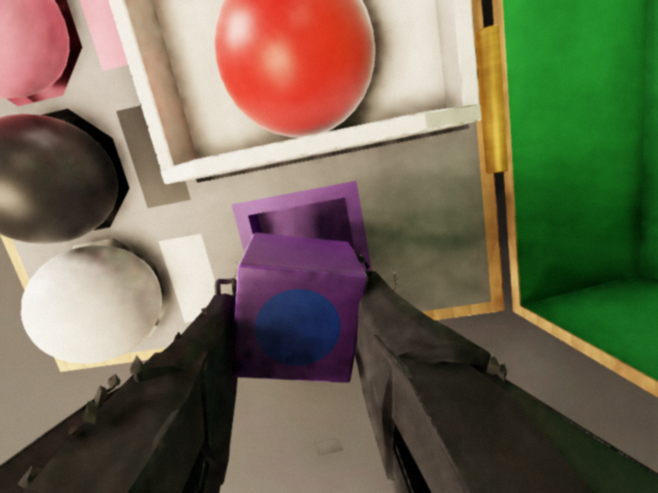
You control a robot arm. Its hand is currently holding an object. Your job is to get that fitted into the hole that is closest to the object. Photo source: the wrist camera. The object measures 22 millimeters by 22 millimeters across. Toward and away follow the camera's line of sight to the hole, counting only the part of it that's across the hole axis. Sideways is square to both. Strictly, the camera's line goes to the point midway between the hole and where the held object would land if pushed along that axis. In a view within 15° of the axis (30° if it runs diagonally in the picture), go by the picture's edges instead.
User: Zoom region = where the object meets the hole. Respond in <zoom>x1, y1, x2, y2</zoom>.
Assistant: <zoom>160, 160, 400, 400</zoom>
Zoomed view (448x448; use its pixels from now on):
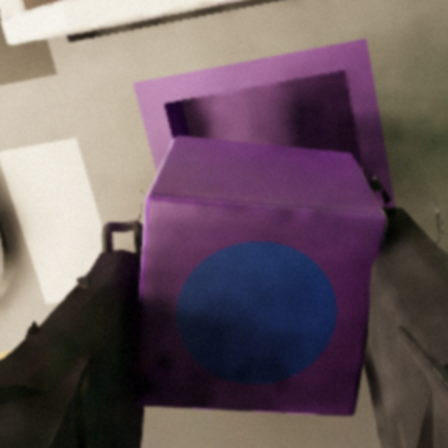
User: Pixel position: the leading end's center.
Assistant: (256, 227)
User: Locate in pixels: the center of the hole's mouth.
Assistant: (271, 175)
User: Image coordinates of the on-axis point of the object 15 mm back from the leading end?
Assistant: (256, 281)
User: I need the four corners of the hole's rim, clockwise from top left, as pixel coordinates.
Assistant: (163, 102), (347, 71), (376, 246), (202, 269)
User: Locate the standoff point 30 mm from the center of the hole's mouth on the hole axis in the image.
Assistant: (228, 266)
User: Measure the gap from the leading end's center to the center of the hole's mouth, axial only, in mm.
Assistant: 9.6 mm
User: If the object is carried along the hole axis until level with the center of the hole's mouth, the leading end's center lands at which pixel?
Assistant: (267, 202)
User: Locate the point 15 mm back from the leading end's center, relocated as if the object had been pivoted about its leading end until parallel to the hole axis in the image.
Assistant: (232, 279)
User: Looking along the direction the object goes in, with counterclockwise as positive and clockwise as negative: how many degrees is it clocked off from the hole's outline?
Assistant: -17°
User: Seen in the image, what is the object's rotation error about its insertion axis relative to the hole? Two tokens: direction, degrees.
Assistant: clockwise 17
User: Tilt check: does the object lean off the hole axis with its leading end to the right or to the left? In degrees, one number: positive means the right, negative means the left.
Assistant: -9
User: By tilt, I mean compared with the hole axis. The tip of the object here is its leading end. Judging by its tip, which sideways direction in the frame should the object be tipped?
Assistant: Right
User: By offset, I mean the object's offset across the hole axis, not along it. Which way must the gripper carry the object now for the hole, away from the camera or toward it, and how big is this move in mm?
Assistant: Toward the camera, 3.9 mm.
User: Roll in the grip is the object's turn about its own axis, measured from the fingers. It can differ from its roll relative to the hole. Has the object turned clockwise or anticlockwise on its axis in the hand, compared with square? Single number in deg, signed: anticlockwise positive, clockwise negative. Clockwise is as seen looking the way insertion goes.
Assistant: -9
